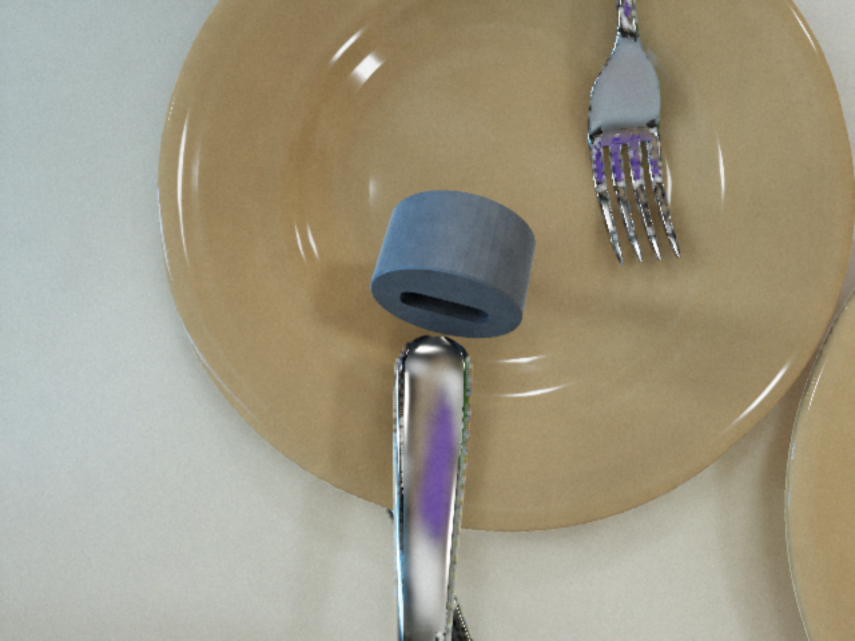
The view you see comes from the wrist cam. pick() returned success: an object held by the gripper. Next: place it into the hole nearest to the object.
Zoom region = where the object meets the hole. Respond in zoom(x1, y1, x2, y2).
zoom(240, 211, 670, 641)
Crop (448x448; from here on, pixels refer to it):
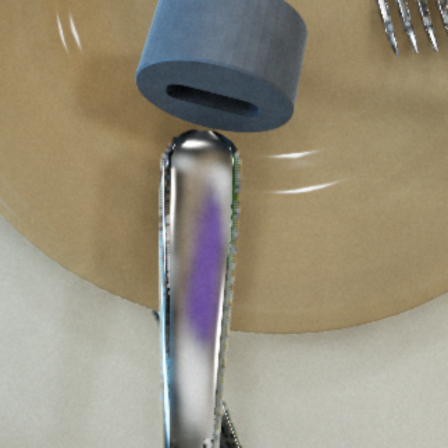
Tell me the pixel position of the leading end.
(202, 132)
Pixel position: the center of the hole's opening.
(212, 100)
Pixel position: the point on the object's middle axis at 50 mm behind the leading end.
(193, 360)
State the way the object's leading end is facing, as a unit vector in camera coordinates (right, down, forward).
[0.04, -0.95, 0.31]
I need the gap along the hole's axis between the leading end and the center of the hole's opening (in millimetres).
6 mm
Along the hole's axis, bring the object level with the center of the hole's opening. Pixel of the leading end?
(208, 109)
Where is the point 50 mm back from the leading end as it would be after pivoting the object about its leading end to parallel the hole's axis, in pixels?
(147, 354)
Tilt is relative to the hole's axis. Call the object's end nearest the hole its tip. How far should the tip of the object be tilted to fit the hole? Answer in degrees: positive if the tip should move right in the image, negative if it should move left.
+11°
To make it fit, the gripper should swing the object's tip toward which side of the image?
Right
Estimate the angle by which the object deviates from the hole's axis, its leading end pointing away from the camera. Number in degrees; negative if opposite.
-3
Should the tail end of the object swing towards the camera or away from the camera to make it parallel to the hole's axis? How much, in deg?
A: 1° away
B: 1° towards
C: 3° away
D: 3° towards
D
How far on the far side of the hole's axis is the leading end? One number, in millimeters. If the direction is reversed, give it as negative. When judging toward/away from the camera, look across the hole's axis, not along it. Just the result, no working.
6
